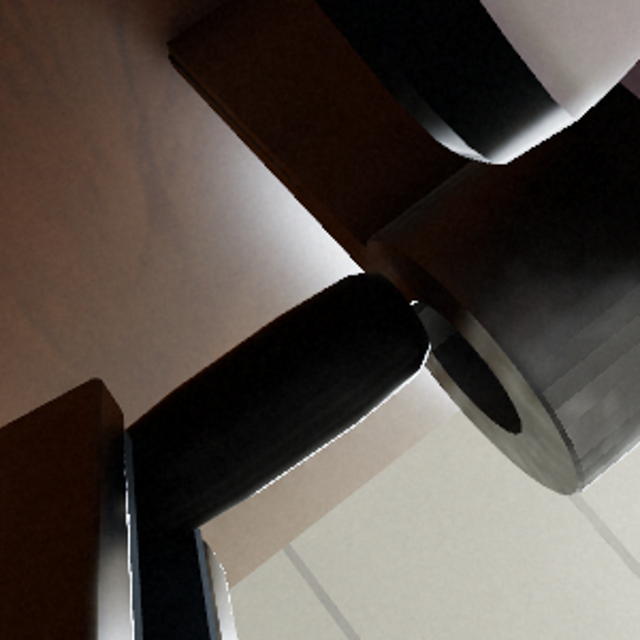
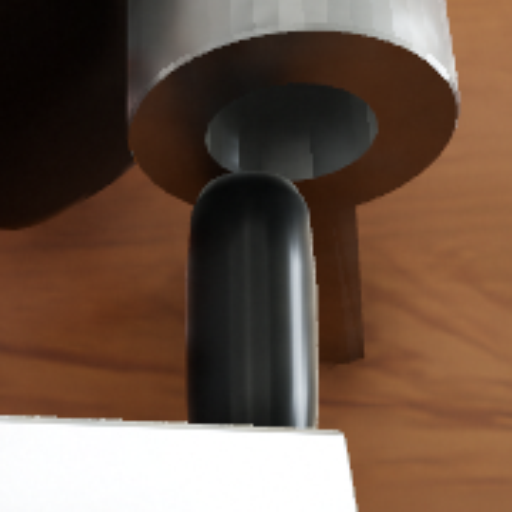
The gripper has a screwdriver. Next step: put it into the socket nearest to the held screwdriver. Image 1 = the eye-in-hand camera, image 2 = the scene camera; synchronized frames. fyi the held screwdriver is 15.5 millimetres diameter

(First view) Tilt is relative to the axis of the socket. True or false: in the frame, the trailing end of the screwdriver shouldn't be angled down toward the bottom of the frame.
False
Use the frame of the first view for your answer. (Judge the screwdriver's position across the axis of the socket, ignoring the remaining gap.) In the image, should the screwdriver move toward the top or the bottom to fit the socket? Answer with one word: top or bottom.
bottom
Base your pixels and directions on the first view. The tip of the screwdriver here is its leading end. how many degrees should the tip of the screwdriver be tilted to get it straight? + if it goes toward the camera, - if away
+2°
